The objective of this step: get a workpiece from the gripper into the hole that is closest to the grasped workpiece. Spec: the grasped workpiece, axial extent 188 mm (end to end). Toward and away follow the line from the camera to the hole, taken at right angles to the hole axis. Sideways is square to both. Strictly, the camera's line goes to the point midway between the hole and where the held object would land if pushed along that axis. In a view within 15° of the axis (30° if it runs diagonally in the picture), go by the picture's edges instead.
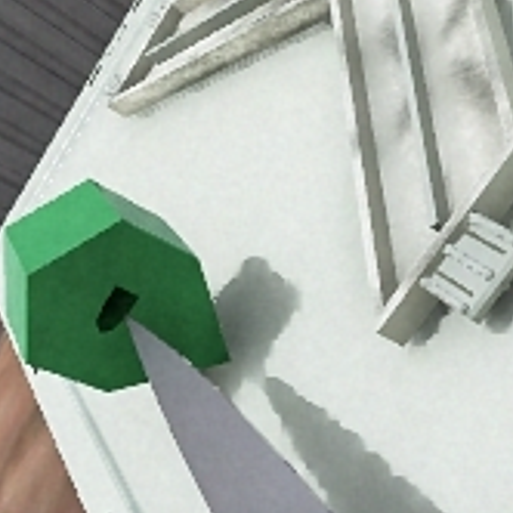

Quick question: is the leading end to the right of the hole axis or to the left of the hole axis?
right
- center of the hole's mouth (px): [114, 312]
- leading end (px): [125, 315]
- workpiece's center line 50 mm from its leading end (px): [234, 475]
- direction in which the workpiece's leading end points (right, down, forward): [-0.41, -0.49, 0.77]
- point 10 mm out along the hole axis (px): [130, 338]
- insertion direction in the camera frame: [-0.40, -0.50, 0.77]
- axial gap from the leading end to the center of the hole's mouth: 0.4 mm
